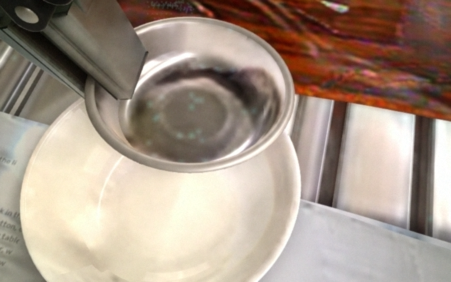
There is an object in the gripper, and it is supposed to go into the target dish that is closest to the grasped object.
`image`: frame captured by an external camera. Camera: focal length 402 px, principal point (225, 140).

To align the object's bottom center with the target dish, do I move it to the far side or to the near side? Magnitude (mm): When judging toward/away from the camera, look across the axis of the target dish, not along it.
12 mm to the near side

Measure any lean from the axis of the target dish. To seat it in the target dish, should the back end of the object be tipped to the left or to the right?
left

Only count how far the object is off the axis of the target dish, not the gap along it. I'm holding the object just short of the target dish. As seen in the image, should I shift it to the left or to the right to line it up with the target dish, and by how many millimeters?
To the left, 17 mm

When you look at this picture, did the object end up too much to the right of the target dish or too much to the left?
right

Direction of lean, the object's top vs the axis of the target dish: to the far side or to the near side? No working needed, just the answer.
far side

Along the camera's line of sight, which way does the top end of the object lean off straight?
Away from the camera

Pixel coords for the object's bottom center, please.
(191, 113)

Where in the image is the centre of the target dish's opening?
(160, 176)

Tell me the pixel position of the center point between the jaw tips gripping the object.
(116, 76)

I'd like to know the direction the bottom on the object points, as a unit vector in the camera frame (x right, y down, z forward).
[-0.06, 0.57, 0.82]

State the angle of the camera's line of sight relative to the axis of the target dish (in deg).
25

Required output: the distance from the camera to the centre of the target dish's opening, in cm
14.9 cm

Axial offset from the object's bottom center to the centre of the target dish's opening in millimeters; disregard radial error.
17 mm

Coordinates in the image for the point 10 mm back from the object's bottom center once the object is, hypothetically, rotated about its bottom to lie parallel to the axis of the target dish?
(188, 97)

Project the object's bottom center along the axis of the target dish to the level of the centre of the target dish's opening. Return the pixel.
(196, 136)
